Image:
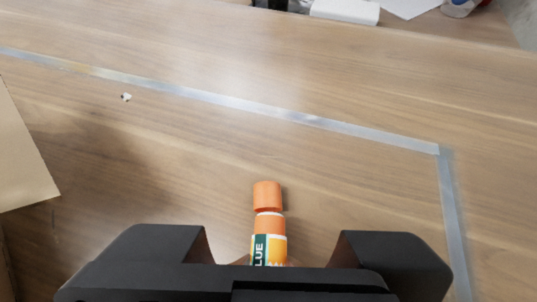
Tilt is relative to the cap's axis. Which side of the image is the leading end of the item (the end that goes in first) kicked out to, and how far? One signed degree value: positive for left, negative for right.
-4.7°
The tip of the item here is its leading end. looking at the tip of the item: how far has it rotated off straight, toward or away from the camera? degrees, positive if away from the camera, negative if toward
+4.9°
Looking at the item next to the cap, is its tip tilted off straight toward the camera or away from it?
Its tip is tilted off away from the camera.
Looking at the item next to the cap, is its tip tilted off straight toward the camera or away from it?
Its tip is tilted off away from the camera.
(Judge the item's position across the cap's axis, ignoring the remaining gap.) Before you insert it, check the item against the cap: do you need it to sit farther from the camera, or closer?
Farther
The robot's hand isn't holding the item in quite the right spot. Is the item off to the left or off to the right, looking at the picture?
It's off to the right.
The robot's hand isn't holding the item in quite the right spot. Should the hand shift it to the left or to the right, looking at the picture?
It should shift it to the left.
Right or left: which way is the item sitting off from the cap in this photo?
right
